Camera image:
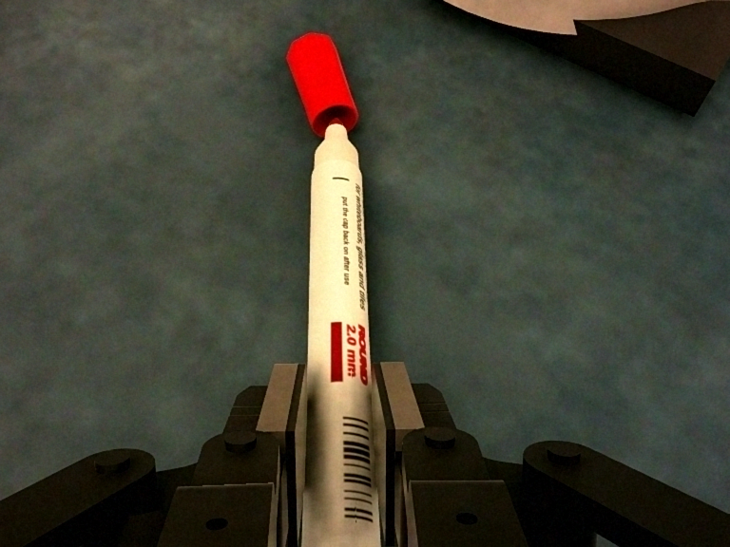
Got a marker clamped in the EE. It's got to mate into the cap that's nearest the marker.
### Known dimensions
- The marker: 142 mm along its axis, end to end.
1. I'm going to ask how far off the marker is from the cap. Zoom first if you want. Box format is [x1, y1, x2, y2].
[260, 60, 420, 220]
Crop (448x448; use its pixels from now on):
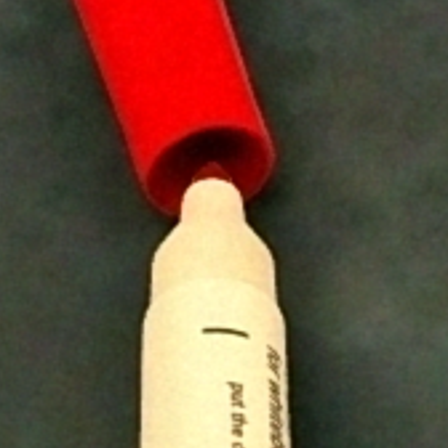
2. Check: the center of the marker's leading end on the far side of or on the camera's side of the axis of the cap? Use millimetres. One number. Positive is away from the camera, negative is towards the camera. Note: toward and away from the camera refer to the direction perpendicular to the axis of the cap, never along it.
-2.3
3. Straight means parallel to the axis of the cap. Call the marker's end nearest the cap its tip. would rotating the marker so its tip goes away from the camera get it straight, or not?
no
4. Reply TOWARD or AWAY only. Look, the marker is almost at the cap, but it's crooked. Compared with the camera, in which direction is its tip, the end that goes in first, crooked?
AWAY
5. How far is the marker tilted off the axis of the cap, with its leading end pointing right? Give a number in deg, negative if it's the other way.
11.7
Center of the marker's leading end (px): (211, 167)
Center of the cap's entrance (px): (209, 171)
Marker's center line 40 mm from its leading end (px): (215, 425)
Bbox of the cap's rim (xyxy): [151, 128, 266, 212]
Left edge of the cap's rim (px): (153, 191)
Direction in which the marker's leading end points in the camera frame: [-0.03, -0.78, 0.63]
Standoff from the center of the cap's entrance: 1.5 mm
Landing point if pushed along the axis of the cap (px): (208, 157)
